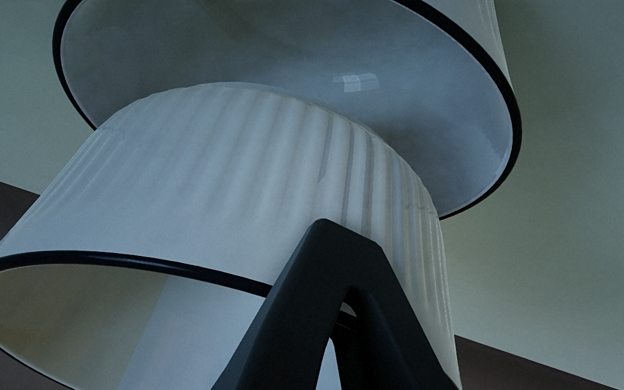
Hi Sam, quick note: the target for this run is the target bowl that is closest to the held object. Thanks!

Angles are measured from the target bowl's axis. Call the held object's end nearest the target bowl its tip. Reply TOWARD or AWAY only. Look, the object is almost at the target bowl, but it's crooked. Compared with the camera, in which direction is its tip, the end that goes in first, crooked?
AWAY
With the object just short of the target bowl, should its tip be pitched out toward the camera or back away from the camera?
Out toward the camera
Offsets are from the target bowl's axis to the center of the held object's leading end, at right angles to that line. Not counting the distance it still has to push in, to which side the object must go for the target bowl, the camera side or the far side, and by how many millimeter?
To the camera side, 18 mm.
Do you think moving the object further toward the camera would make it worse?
No
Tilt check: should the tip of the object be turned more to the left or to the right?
left
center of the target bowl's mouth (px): [287, 128]
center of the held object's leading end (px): [276, 173]
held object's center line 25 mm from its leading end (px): [252, 255]
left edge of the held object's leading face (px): [141, 135]
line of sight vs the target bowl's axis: 58 deg
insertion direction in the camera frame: [0.16, -0.89, 0.43]
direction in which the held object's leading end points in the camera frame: [0.18, -0.85, 0.49]
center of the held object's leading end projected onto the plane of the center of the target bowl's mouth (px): [279, 162]
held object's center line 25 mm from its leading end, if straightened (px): [255, 258]
